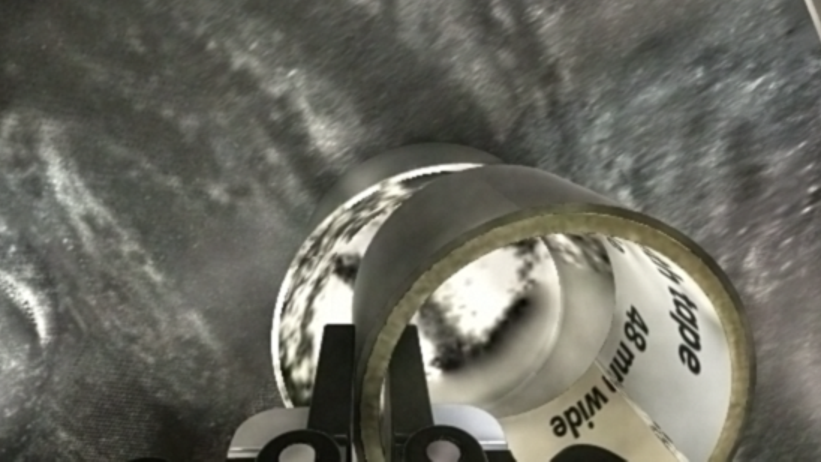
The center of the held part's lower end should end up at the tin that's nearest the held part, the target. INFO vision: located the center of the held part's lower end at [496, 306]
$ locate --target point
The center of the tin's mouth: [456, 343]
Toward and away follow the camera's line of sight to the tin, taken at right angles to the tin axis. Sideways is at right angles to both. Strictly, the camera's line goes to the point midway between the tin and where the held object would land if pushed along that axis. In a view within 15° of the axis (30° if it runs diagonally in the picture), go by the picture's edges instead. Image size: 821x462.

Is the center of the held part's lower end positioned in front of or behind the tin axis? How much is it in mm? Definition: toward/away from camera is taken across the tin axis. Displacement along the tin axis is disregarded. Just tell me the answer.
10.3 mm in front
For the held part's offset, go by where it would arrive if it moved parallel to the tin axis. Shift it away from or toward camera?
Away
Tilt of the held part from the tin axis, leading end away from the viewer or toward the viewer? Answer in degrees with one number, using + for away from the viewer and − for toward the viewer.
0
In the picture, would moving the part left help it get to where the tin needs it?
Yes
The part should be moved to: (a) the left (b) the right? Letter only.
a
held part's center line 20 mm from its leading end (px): [516, 338]
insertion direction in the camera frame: [-0.09, -0.21, 0.97]
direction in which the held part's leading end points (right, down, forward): [-0.10, -0.20, 0.98]
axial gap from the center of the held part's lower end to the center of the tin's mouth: 7.4 mm
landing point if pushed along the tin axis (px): [489, 295]
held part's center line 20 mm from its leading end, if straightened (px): [515, 339]
